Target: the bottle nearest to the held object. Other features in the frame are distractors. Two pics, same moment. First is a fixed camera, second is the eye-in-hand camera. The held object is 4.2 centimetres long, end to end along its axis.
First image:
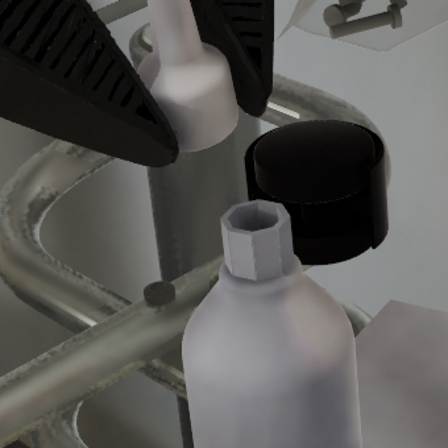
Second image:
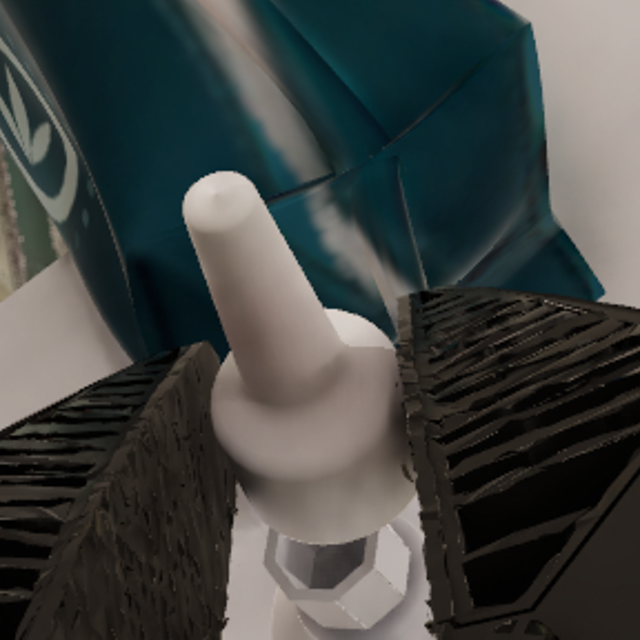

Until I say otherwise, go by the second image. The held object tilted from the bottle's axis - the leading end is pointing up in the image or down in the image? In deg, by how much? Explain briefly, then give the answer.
Leading end at (338, 461)
30 mm back along its center line: (257, 285)
If it were straight, that would be at (216, 332)
The difference has a component of 43.2 px up in the image
At about 10.39 px/mm, that's 43.2 / 10.39 = 4.2 mm
Its rear end leans asin(4.2 / 30) = 8° that way, so its leading end points down in the image
Answer: 8° down
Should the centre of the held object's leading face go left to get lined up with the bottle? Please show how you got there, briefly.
Leading end at (338, 461), bottle at (321, 542)
Gap along the axis ≈ 24.8 mm
Pushed straight on, it lands at (413, 541)
Its miss has a component of 92.4 px right
Scale that way ≈ 8.31 px/mm
Offset = 92.4 / 8.31 = 11.1 mm
Answer: Yes
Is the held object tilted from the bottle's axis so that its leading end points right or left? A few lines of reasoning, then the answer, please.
Leading end at (338, 461)
30 mm back along its center line: (257, 285)
If it were straight, that would be at (216, 332)
The difference has a component of 37.0 px right
At about 10.98 px/mm, that's 37.0 / 10.98 = 3.4 mm
Its rear end leans asin(3.4 / 30) = 7° that way, so its leading end points left
Answer: Left
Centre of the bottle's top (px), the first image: (254, 217)
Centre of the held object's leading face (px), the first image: (192, 124)
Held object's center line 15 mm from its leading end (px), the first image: (180, 64)
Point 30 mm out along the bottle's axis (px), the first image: (241, 89)
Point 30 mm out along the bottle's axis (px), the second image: (215, 445)
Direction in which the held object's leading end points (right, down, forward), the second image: [0.21, 0.61, 0.76]
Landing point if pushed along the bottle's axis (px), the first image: (204, 229)
